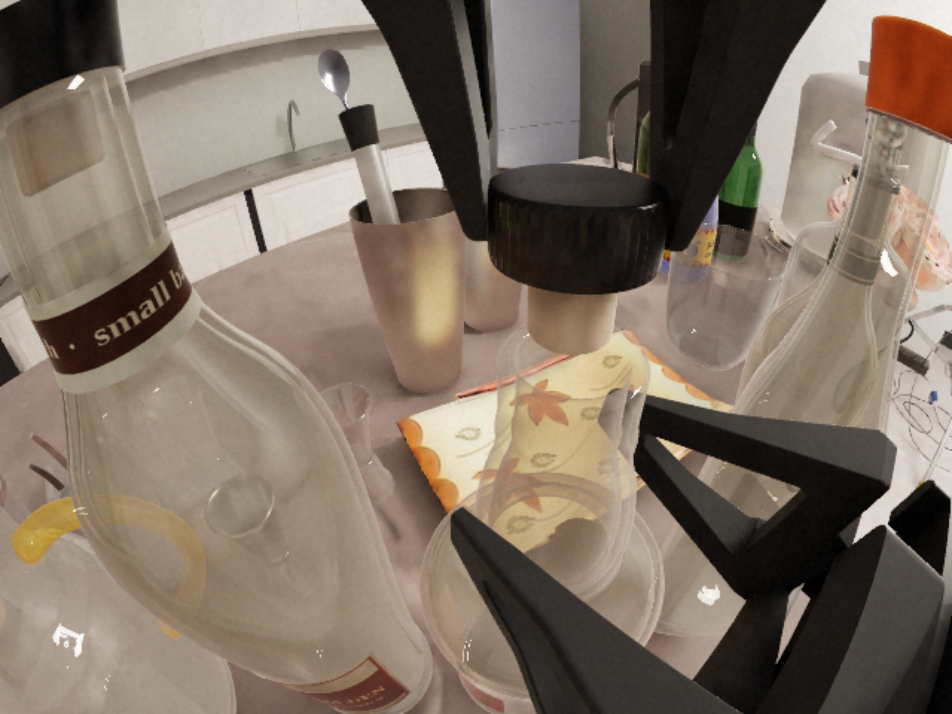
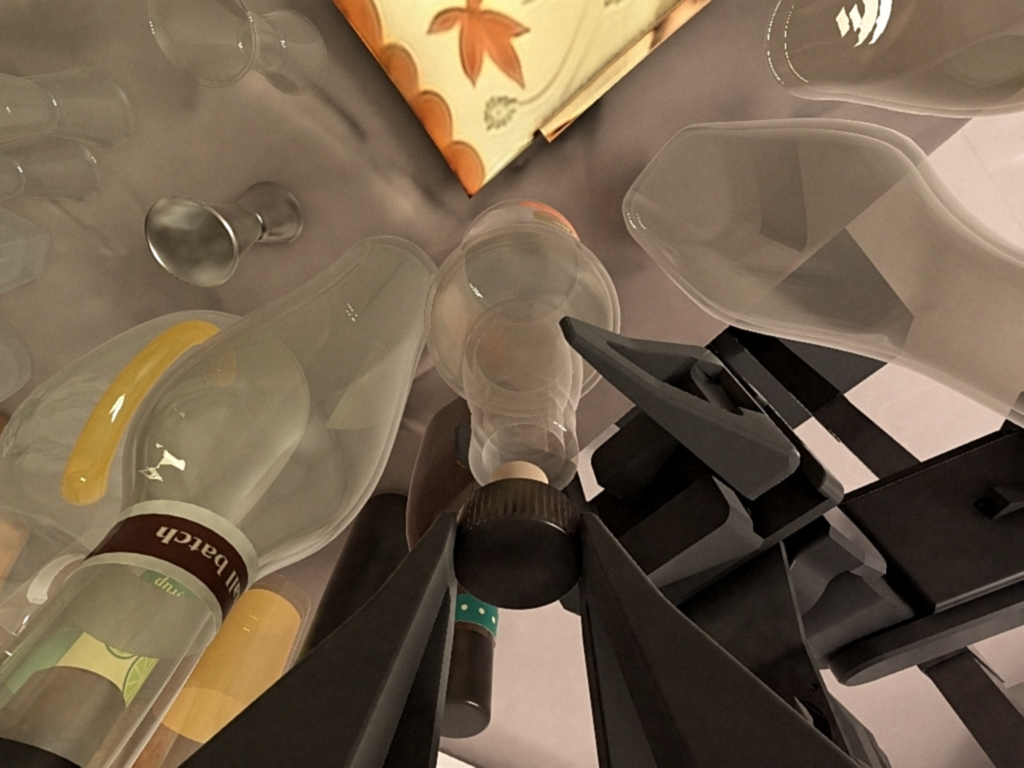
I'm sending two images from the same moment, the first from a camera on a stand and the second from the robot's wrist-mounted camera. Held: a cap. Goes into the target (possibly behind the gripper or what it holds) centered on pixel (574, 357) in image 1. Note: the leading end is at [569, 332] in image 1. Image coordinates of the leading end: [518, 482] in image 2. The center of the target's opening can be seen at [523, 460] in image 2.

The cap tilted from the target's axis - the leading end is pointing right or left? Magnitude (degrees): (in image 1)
0 degrees
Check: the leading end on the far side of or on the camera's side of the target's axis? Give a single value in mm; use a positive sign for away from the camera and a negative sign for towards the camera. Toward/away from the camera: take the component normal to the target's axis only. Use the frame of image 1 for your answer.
-1.9
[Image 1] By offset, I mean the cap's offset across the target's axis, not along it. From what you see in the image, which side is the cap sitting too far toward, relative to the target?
The left
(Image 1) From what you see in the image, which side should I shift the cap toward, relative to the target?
The right
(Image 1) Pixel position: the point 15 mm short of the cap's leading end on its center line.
[575, 254]
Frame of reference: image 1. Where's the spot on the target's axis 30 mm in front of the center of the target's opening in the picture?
[587, 205]
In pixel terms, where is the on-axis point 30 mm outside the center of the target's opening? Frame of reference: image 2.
[525, 546]
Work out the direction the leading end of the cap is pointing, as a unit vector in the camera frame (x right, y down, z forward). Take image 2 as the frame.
[0.01, -0.46, 0.89]
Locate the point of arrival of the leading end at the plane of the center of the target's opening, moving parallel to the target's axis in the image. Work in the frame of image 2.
[518, 466]
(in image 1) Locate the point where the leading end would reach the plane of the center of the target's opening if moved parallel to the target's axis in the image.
[566, 362]
